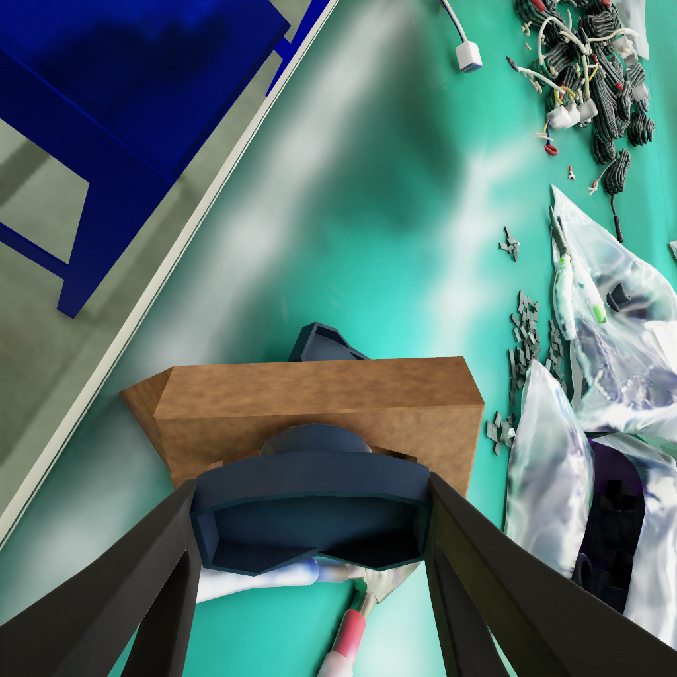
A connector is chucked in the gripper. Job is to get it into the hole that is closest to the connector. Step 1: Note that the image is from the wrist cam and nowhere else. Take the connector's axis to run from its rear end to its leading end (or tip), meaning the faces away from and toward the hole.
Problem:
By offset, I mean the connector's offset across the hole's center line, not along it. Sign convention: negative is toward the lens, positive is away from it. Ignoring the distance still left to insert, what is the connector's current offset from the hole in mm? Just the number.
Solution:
-17
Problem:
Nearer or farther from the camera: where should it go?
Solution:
farther
